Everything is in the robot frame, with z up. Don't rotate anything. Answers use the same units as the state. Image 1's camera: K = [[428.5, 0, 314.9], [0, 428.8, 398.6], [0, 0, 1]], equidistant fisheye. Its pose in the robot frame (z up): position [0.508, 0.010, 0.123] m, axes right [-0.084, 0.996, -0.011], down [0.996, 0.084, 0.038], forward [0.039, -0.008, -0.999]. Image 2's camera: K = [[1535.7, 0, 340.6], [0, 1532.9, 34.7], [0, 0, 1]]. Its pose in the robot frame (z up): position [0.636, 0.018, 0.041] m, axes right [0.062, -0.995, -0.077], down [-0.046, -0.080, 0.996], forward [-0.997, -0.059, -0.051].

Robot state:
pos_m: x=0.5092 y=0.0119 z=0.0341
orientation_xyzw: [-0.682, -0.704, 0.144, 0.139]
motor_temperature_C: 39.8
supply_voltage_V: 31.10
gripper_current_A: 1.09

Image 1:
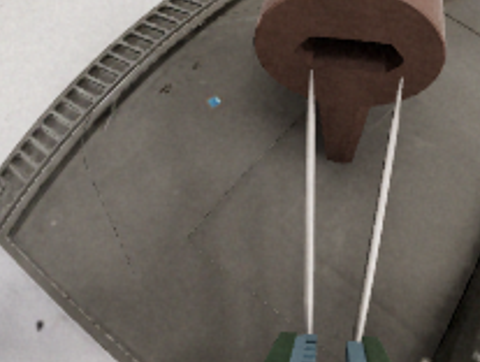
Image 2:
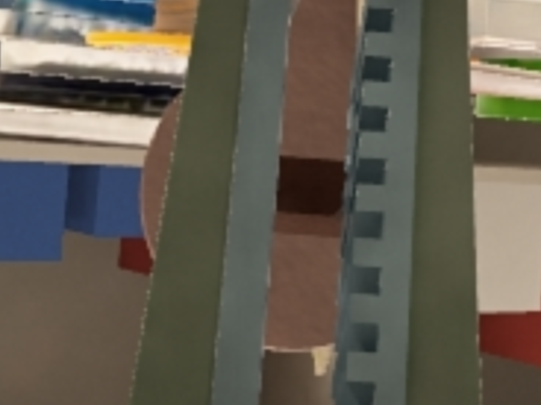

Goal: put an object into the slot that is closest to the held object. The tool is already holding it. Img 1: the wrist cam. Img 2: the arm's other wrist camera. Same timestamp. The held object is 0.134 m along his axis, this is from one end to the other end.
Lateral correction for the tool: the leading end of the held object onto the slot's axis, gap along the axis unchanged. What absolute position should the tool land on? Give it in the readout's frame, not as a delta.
x=0.5092 y=0.0100 z=0.0367
